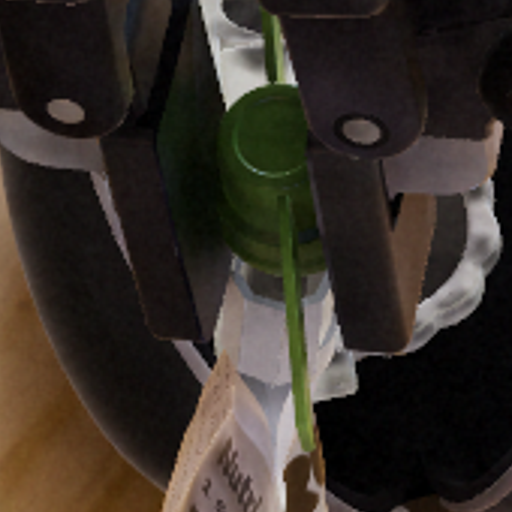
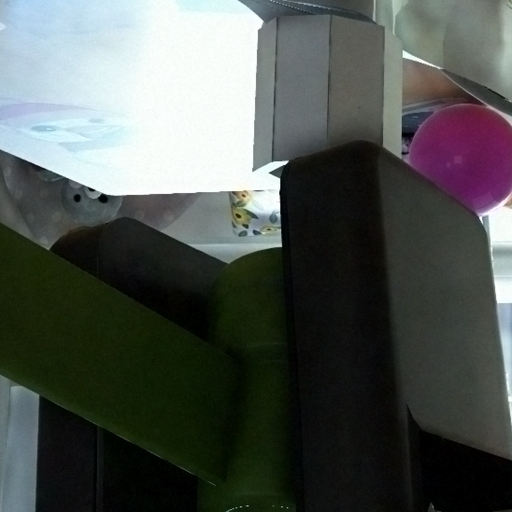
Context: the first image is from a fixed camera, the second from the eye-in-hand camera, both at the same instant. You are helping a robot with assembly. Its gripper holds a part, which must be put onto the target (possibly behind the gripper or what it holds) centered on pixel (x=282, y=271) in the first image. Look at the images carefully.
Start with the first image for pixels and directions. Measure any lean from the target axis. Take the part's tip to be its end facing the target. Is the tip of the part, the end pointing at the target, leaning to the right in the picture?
Yes
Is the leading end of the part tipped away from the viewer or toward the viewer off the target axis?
away
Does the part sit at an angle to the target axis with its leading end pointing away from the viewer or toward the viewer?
away
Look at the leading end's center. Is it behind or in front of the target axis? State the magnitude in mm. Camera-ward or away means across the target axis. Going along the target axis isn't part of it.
behind, 0.4 mm
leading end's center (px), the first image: (295, 203)
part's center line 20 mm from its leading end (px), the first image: (278, 136)
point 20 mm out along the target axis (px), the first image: (295, 146)
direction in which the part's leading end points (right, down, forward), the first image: [0.07, 0.35, 0.93]
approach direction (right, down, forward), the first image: [-0.09, 0.70, 0.71]
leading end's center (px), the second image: (321, 302)
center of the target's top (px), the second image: (327, 174)
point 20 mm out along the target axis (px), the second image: (322, 415)
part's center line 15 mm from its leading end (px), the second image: (289, 469)
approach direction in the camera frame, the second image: [0.01, -0.97, 0.23]
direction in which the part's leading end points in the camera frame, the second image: [0.12, -0.78, 0.61]
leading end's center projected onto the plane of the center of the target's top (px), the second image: (323, 176)
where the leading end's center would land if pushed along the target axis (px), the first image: (288, 269)
